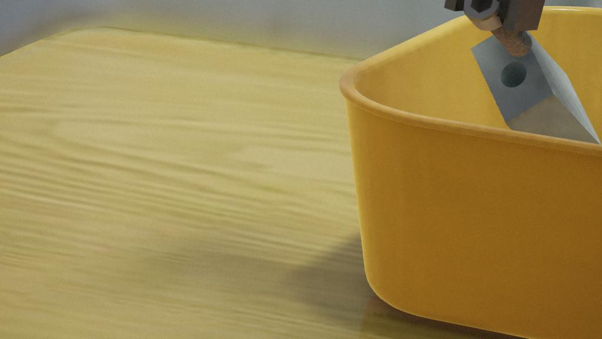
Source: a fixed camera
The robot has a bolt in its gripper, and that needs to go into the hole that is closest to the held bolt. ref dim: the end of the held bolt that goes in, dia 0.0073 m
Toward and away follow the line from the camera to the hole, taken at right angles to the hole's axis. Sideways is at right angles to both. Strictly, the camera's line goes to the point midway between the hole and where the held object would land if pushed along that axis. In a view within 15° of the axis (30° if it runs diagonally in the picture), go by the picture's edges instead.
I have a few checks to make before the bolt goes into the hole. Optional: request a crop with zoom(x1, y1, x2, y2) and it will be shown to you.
zoom(432, 0, 602, 170)
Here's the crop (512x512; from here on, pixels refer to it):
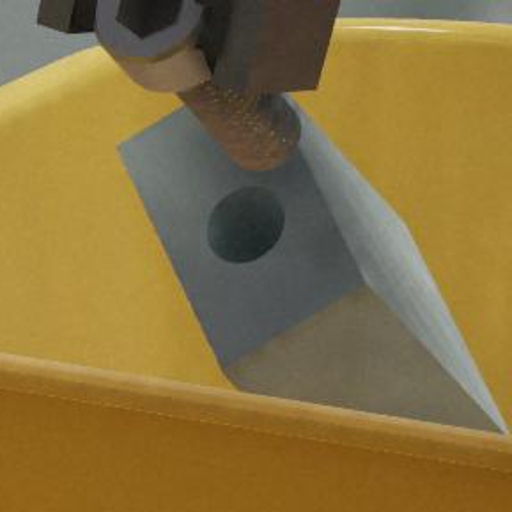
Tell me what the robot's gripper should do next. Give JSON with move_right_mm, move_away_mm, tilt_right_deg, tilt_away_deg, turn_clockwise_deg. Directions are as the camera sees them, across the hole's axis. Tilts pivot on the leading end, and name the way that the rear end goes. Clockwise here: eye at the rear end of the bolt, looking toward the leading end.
{"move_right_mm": -7.0, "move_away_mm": 5.9, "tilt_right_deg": -1, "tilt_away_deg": 1, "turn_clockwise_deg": 0}
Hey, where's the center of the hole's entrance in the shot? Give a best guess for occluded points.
[245, 224]
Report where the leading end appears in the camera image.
[266, 138]
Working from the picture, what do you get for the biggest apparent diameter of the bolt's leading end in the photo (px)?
79 px
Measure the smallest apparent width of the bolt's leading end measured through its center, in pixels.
65 px
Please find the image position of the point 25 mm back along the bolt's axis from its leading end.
[166, 22]
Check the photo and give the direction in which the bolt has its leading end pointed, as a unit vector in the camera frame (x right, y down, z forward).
[0.44, 0.38, 0.81]
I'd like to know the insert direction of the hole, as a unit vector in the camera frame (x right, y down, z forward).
[0.45, 0.38, 0.81]
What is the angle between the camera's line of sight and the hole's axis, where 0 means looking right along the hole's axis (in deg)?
34°
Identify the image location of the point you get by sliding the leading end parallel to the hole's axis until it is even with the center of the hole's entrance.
[334, 212]
